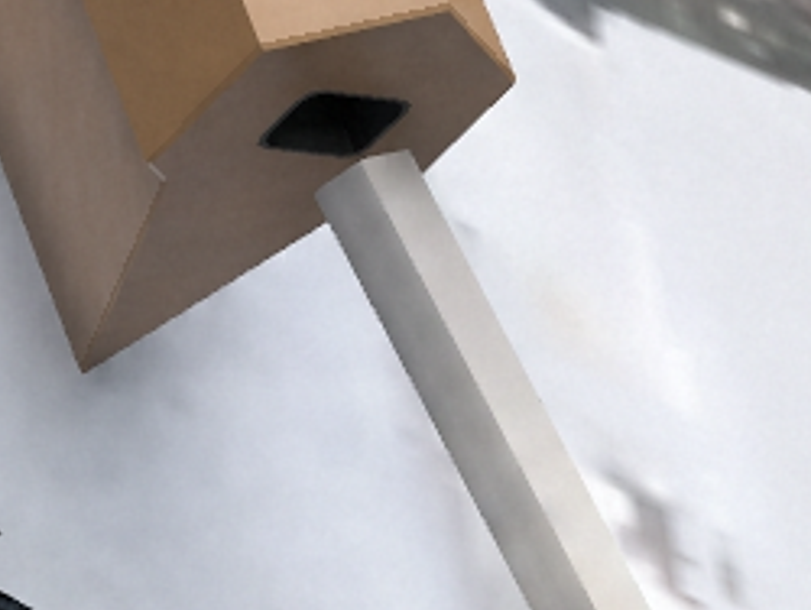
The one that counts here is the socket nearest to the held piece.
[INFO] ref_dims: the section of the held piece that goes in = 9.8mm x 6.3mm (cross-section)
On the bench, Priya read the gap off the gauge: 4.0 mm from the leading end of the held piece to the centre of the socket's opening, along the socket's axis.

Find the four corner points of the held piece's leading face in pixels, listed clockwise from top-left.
(303, 187), (355, 149), (414, 148), (362, 185)

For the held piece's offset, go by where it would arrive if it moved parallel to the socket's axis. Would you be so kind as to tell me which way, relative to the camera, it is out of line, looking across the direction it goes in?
Away from the camera

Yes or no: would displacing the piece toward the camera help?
Yes

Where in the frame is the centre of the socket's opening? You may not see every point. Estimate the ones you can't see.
(334, 124)

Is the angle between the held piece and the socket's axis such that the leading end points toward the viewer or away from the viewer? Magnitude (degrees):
13 degrees toward

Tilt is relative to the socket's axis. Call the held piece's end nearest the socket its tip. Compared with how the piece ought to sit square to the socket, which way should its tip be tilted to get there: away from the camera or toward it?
Away from the camera

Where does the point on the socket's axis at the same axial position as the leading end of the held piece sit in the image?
(349, 161)

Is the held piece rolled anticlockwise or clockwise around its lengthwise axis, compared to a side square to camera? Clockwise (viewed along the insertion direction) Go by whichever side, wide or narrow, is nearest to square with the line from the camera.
Anticlockwise

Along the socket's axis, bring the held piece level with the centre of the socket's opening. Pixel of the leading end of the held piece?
(343, 130)

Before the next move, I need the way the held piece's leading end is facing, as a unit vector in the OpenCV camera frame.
[-0.47, -0.84, 0.26]

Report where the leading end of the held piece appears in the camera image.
(359, 167)

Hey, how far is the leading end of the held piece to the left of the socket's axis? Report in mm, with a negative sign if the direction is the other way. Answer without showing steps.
-1

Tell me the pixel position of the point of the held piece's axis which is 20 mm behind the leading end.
(463, 365)

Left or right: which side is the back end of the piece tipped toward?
Right

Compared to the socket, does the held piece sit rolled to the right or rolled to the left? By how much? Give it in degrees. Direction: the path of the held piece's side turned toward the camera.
11 degrees right

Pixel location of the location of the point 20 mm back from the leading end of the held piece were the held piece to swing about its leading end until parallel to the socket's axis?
(436, 358)

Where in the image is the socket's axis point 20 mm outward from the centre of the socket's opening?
(411, 314)

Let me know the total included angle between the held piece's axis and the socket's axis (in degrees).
14
